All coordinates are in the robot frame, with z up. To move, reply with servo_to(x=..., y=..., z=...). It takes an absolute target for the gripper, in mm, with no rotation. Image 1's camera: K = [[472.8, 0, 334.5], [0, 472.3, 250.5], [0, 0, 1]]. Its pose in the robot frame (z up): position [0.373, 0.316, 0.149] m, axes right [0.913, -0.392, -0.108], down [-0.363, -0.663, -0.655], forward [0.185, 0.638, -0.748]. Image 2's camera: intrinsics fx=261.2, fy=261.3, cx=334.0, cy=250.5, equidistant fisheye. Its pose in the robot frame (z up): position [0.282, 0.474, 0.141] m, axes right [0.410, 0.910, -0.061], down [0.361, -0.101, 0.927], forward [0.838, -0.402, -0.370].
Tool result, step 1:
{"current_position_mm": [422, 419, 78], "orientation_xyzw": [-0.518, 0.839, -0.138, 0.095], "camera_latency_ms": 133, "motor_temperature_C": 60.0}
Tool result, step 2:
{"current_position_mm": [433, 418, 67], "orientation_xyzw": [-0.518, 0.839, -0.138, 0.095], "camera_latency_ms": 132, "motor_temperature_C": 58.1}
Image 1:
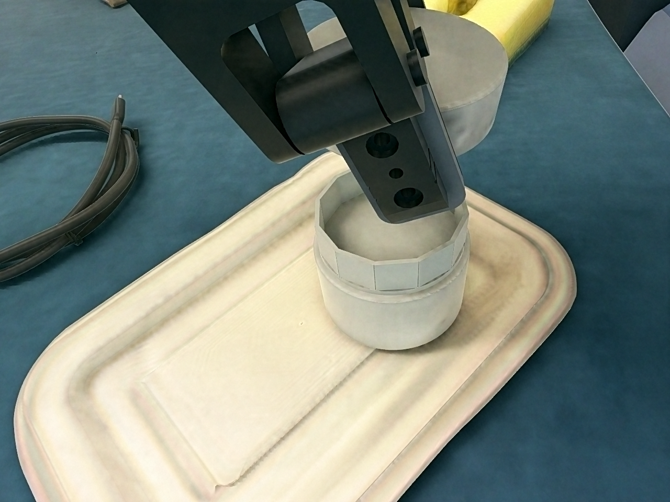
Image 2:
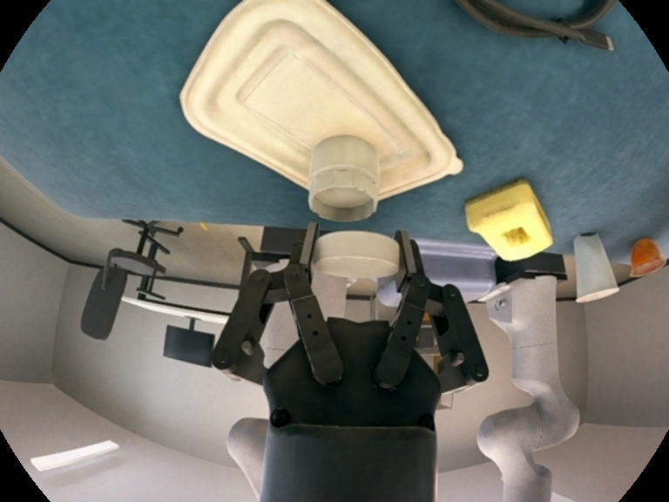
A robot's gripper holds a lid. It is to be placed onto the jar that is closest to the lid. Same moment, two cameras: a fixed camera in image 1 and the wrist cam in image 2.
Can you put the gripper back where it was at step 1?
servo_to(x=422, y=419, z=78)
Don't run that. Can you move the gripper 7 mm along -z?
servo_to(x=433, y=418, z=60)
